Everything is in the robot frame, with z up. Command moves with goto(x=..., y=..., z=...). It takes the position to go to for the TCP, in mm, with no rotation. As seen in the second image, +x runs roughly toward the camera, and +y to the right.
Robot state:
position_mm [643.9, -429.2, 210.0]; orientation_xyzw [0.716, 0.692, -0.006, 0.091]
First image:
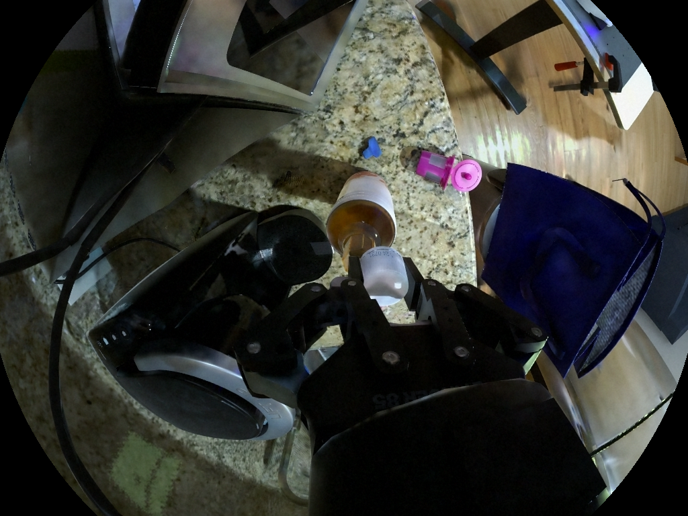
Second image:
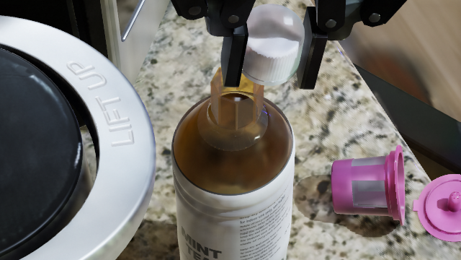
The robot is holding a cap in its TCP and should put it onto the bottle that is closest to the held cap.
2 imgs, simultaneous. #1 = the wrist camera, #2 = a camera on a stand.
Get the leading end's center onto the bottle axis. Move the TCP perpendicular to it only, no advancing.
goto(x=648.9, y=-444.4, z=210.0)
